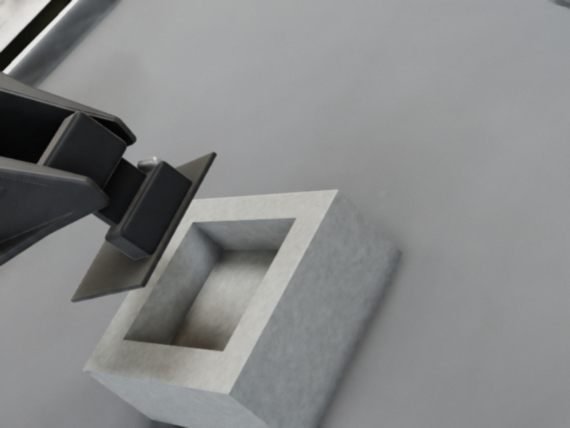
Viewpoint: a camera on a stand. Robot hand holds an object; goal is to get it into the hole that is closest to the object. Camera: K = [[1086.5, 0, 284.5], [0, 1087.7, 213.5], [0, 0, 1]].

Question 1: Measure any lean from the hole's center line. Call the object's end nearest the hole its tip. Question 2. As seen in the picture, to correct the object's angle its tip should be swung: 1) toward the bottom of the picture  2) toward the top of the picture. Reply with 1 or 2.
1
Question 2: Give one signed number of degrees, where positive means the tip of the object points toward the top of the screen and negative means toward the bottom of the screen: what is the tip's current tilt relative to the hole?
5.3
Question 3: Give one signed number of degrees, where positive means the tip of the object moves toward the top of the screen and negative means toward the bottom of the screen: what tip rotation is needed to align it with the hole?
-5.3
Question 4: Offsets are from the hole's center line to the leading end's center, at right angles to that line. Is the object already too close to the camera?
No
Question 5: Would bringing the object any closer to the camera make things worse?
No
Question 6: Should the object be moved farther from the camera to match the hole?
No
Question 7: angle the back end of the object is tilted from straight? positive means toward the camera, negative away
-8.3°
